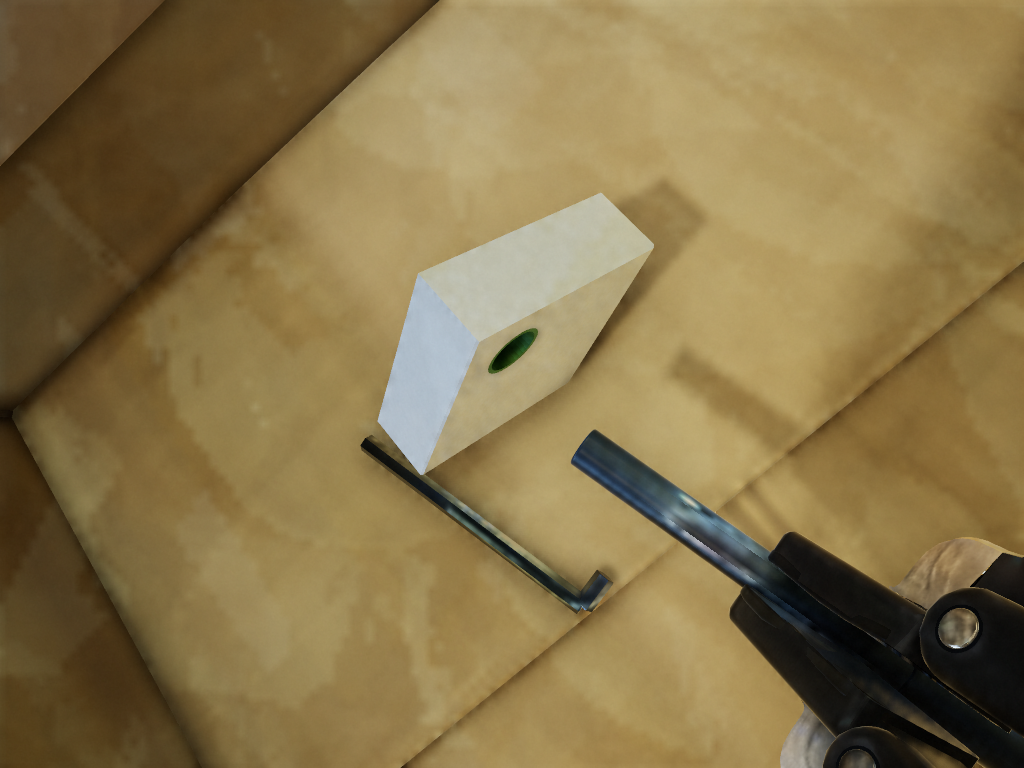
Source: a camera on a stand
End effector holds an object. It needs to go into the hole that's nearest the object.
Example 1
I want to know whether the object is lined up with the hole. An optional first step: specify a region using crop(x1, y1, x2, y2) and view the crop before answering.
crop(380, 220, 770, 610)
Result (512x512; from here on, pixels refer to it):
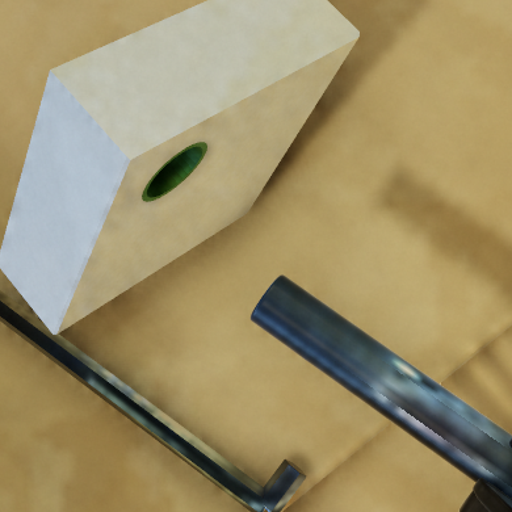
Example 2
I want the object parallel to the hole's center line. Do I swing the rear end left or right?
Left
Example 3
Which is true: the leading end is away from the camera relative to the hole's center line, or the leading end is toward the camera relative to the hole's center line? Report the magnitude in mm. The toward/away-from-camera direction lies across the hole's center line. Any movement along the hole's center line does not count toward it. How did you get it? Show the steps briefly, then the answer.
Leading end at (265, 296), hole at (174, 172)
Gap along the axis ≈ 23.1 mm
Pushed straight in, it lands at (166, 185)
Its miss has a component of 4.1 px away from the camera
Scale that way ≈ 1.91 px/mm
Offset = 4.1 / 1.91 = 2.1 mm
Final answer: Away, 2.1 mm
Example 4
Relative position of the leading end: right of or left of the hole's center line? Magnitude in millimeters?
Left, 2.3 mm
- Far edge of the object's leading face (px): (267, 298)
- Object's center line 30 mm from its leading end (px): (438, 419)
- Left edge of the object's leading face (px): (248, 319)
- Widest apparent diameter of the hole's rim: 73 px
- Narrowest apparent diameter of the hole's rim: 22 px
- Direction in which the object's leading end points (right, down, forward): [-0.80, -0.56, 0.22]
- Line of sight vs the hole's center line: 73 deg
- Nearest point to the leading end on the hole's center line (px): (275, 284)
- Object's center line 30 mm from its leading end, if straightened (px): (407, 455)
